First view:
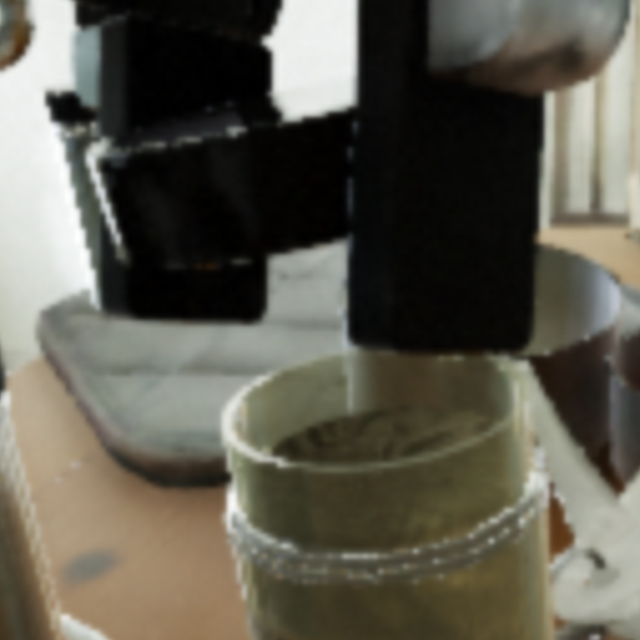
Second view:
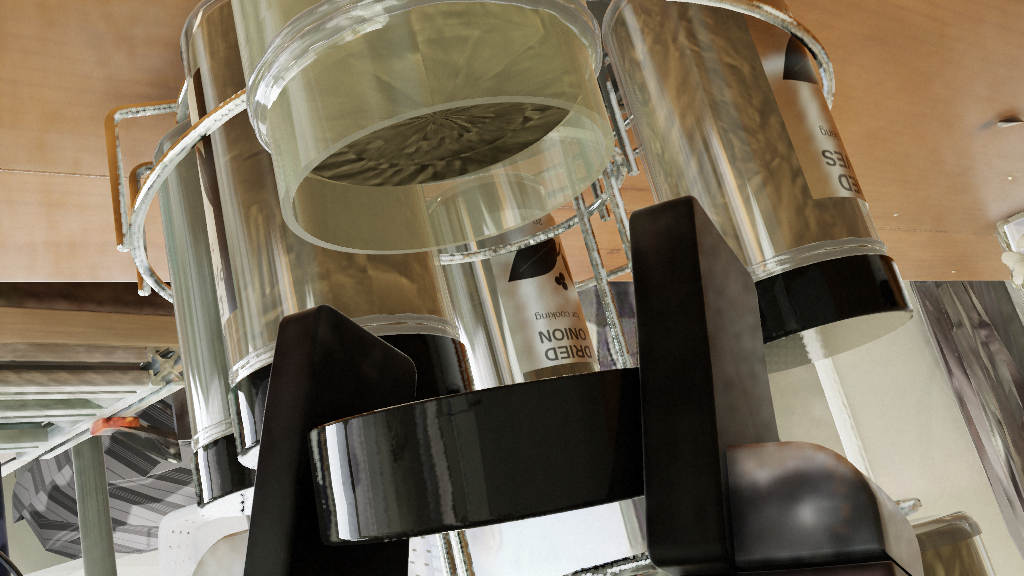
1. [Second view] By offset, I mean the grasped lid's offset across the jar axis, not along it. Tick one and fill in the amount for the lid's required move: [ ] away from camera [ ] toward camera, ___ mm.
Toward camera, 5 mm
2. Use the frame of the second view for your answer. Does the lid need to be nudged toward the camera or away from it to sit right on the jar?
Toward it
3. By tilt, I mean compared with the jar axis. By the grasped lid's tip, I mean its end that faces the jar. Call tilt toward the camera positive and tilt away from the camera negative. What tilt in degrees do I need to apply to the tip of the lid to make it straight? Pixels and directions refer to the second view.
-6.0°
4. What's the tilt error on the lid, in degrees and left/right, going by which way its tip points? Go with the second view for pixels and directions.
4.1° right
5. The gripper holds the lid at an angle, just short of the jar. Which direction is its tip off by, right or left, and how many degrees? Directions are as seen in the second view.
Right, 4.1 degrees
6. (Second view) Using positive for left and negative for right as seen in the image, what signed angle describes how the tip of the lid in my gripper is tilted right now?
-4.1°
